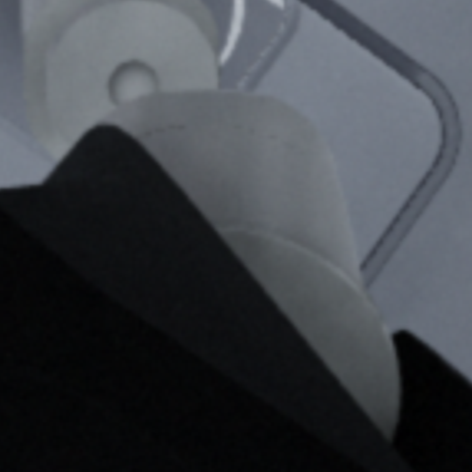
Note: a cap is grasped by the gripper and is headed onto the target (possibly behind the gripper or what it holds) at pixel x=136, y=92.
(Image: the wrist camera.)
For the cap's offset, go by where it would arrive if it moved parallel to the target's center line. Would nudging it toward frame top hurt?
No
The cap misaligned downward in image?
Yes
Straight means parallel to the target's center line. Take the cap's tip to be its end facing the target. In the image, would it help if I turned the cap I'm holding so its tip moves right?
No
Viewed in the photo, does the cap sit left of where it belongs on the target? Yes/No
No
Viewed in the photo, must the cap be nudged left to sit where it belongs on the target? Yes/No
Yes
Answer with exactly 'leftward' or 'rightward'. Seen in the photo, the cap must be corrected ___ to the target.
leftward
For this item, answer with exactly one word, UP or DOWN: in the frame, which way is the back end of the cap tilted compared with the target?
DOWN
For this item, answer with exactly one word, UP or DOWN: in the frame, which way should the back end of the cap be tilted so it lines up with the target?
UP
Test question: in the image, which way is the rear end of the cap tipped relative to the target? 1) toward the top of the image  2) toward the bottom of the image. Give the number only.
2
